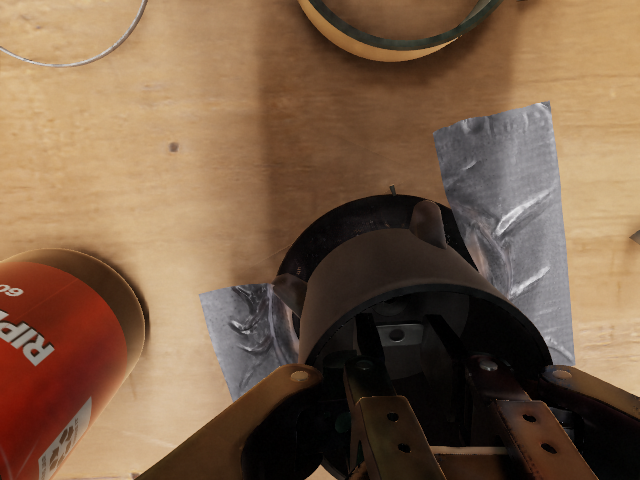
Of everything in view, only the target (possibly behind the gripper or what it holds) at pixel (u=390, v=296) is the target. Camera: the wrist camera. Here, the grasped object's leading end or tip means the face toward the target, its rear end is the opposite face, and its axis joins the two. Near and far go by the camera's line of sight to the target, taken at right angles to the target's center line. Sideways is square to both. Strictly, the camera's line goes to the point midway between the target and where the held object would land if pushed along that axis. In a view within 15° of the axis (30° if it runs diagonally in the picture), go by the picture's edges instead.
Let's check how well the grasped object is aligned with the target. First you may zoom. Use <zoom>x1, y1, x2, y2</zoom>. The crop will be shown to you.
<zoom>320, 250, 440, 370</zoom>
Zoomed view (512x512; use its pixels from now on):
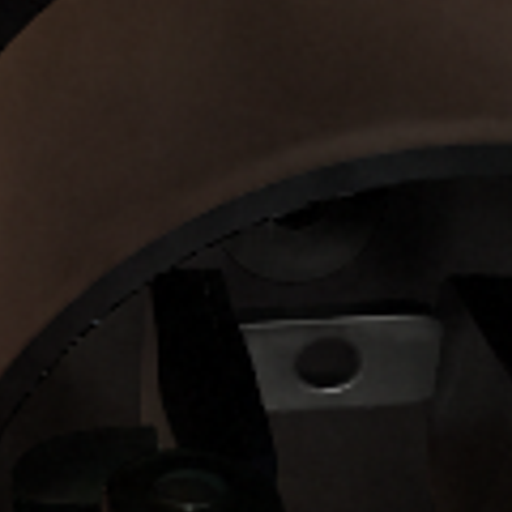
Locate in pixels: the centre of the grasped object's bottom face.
(322, 347)
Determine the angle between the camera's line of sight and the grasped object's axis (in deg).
35
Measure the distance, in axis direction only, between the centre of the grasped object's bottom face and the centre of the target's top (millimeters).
21.0
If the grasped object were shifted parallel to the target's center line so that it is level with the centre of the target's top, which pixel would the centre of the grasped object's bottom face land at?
(284, 252)
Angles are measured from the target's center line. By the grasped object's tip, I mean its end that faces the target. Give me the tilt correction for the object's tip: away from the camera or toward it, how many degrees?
Away from the camera, 5°
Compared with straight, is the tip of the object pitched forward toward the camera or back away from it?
The tip is pitched forward toward the camera.
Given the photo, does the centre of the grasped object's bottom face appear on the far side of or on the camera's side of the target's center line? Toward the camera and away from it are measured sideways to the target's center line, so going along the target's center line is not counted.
Far side
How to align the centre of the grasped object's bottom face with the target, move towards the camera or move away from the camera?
Towards
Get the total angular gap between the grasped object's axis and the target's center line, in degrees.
6
